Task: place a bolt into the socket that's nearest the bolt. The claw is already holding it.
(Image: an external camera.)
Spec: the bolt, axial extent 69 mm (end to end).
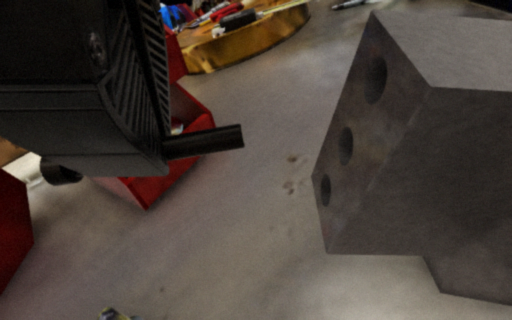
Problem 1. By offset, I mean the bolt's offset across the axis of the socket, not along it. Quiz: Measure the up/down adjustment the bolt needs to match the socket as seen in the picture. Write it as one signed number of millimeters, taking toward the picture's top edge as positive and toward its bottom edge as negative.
-2 mm
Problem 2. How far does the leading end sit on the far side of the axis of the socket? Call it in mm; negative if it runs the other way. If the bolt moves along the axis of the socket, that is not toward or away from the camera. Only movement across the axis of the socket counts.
4
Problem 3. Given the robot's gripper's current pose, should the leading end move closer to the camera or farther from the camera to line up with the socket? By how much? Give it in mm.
4 mm closer
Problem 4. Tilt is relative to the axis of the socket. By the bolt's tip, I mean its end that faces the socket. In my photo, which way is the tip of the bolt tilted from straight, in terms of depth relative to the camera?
Toward the camera
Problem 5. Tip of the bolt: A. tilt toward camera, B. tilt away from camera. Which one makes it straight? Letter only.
B
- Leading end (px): (243, 135)
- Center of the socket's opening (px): (345, 146)
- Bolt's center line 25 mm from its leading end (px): (172, 148)
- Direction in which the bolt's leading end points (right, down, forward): [0.98, -0.17, -0.07]
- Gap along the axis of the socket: 34 mm
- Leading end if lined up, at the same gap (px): (243, 141)
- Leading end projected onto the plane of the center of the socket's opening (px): (341, 140)
